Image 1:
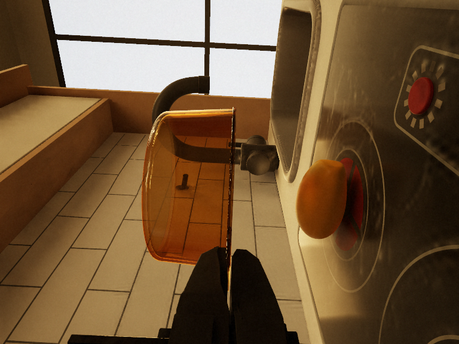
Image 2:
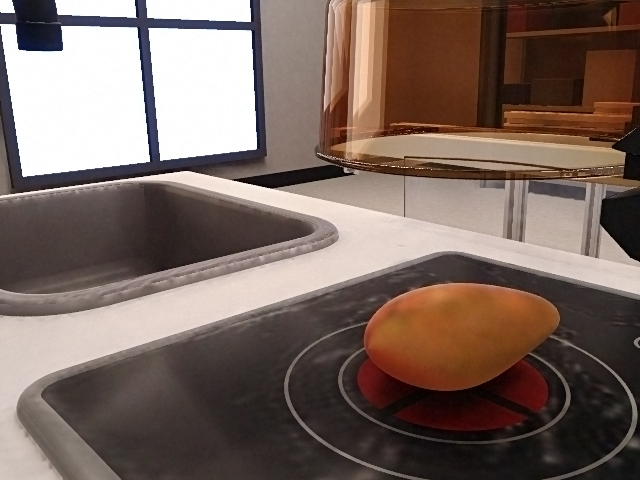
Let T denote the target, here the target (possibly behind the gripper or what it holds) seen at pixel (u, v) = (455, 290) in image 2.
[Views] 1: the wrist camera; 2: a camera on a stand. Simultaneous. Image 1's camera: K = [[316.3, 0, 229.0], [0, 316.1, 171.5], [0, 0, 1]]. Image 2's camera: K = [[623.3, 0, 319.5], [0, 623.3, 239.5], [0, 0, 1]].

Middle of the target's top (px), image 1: (297, 202)
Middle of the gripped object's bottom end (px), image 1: (232, 188)
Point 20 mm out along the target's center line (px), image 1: (260, 200)
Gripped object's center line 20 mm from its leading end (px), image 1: (194, 186)
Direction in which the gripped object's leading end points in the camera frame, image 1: [1.00, 0.04, 0.00]
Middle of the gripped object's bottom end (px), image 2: (483, 150)
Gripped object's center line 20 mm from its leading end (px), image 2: (487, 67)
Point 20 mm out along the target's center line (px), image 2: (457, 215)
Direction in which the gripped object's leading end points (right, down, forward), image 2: [0.03, 0.96, 0.27]
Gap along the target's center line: 35.9 mm
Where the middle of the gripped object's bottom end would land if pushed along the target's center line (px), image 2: (476, 285)
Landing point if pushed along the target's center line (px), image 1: (299, 191)
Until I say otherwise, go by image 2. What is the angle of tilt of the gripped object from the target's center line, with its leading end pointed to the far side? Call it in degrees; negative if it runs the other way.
+1
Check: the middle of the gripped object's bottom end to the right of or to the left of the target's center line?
Right
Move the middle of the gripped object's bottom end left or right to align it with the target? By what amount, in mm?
5.5 mm left
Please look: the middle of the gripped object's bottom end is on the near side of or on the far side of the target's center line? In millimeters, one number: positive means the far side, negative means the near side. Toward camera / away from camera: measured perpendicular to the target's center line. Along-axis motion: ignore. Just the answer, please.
+5.4
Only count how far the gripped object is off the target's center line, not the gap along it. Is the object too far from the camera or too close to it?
Too far from the camera, by 5.4 mm.
